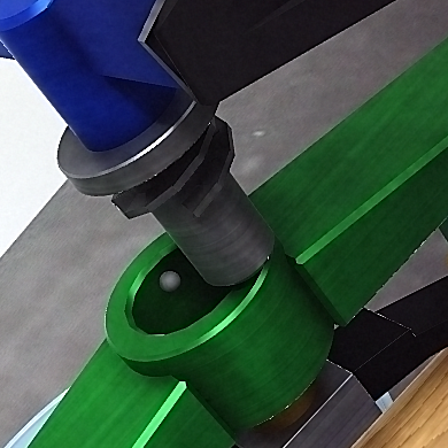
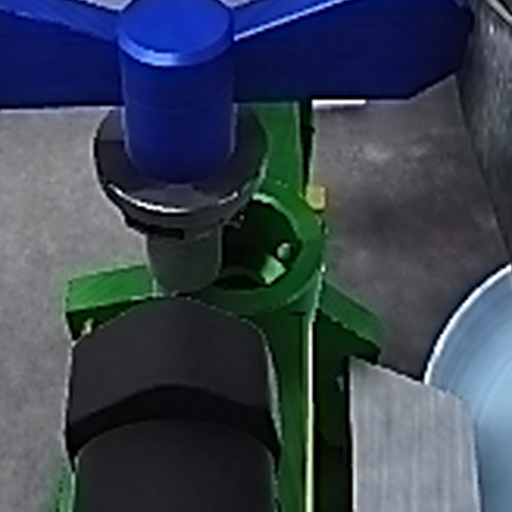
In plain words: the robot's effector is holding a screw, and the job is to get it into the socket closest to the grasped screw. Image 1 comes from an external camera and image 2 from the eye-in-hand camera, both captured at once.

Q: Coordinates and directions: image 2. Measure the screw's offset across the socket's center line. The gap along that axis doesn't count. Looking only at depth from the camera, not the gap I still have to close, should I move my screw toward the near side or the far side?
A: Toward the far side.
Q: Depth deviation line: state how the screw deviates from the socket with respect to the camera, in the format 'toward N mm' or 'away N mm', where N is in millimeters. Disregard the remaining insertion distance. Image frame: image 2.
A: toward 6 mm
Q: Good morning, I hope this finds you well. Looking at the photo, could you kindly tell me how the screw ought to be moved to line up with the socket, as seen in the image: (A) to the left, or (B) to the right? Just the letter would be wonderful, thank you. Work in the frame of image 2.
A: B
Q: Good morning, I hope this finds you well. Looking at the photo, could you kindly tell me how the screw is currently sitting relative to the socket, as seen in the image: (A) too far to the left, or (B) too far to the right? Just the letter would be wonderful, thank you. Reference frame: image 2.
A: A
